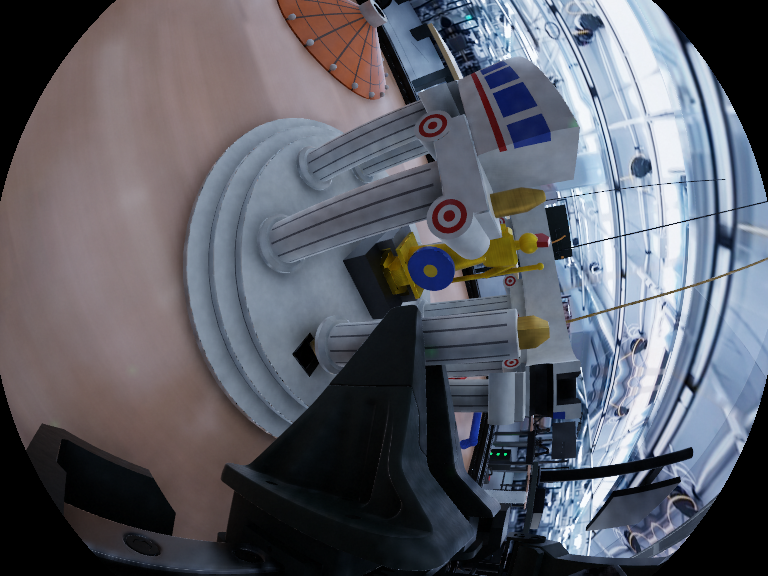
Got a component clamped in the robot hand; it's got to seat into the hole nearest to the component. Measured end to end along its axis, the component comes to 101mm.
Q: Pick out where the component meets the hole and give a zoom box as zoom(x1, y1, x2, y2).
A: zoom(290, 290, 390, 390)
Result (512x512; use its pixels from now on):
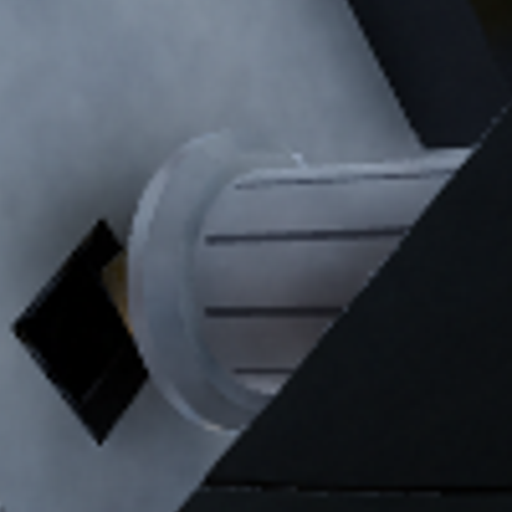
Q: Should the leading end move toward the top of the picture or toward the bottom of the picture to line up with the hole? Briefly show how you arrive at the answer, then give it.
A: Leading end at (136,283), hole at (100,331)
Gap along the axis ≈ 0.5 mm
Pushed straight in, it lands at (132,283)
Its miss has a component of 48.5 px toward the top of the picture
Scale that way ≈ 10.54 px/mm
Offset = 48.5 / 10.54 = 4.6 mm
=> Down
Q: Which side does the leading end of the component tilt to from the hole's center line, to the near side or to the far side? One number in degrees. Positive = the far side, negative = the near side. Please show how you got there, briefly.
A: Leading end at (136,283)
20 mm back along its center line: (296,280)
If it were straight, that would be at (296,282)
The difference has a component of 0.6 px to the near side
At about 7.39 px/mm, that's 0.6 / 7.39 = 0.1 mm
Its tail end leans asin(0.1 / 20) = 0° that way
=> 0
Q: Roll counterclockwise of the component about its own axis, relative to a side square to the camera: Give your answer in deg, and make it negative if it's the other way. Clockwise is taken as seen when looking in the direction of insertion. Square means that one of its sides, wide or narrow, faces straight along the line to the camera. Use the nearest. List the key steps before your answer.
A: Across its leading end, its midline runs from (117,247) to (153,318)
Square to the camera, that would run from (135,240) to (137,326)
So it's rolled about 34° counterclockwise
=> 34
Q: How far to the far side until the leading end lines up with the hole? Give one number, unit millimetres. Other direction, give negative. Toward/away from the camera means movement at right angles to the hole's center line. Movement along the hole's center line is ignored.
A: -4.1
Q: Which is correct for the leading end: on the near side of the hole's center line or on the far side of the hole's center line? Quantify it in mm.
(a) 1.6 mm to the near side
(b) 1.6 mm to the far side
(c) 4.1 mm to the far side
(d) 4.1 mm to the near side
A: c
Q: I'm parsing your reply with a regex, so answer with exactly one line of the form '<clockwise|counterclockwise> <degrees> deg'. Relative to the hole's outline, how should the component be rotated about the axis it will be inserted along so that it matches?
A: counterclockwise 9 deg
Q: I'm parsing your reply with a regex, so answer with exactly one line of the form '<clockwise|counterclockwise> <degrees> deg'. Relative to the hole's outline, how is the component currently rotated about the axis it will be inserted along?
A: clockwise 9 deg
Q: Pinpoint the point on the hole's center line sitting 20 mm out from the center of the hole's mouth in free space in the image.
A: (261,335)
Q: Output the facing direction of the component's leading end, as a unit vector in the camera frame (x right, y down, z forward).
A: [-0.84, 0.14, 0.52]
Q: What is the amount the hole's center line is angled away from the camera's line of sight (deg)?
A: 42 deg
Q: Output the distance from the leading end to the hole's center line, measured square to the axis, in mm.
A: 6.2 mm
